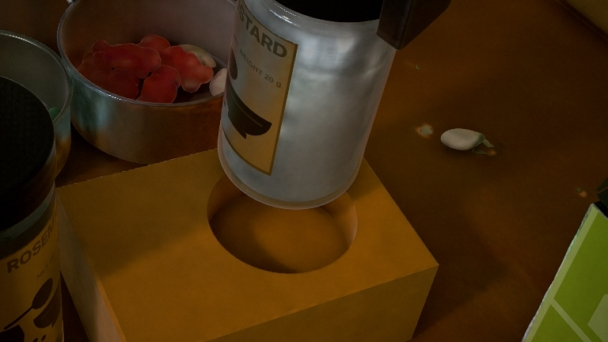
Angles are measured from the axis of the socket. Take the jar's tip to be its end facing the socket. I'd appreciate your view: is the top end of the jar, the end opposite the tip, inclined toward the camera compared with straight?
Yes
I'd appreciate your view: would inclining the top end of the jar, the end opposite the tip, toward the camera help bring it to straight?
No
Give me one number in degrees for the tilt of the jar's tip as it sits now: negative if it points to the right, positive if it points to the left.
+2°
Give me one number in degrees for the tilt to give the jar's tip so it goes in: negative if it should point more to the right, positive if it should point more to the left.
-2°
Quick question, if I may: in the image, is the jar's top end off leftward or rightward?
It is off 2° rightward.
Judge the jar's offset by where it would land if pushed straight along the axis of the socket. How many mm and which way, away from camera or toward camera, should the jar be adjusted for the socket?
18.7 mm toward the camera.
